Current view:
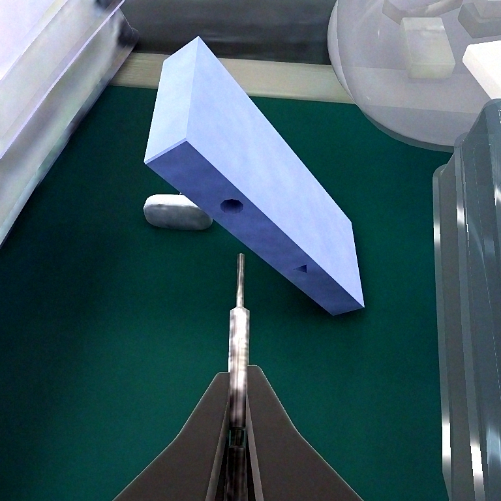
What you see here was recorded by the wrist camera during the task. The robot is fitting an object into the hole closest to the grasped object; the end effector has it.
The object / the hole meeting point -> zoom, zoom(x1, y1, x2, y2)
zoom(120, 170, 320, 370)
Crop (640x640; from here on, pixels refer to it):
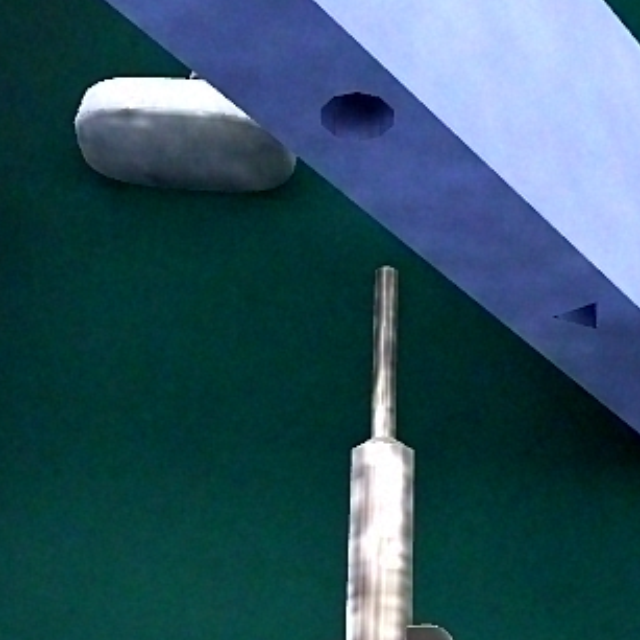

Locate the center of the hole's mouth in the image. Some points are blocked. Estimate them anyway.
(357, 117)

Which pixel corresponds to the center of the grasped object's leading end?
(386, 268)

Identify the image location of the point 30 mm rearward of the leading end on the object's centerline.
(380, 572)

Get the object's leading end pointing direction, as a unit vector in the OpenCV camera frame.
[0.01, -0.88, 0.47]

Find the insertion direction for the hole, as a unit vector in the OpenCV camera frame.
[0.00, -0.83, 0.56]

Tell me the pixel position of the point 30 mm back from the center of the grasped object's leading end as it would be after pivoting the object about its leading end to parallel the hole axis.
(380, 561)

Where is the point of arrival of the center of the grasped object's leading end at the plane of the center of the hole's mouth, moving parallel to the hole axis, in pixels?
(389, 140)

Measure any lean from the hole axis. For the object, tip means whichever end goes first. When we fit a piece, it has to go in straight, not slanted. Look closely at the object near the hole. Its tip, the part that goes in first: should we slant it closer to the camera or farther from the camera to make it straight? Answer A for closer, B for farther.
B

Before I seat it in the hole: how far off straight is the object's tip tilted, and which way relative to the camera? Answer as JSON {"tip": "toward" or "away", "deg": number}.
{"tip": "toward", "deg": 6}

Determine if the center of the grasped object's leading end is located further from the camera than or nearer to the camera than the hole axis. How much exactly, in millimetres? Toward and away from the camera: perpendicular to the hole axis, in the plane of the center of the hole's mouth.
further, 3.7 mm
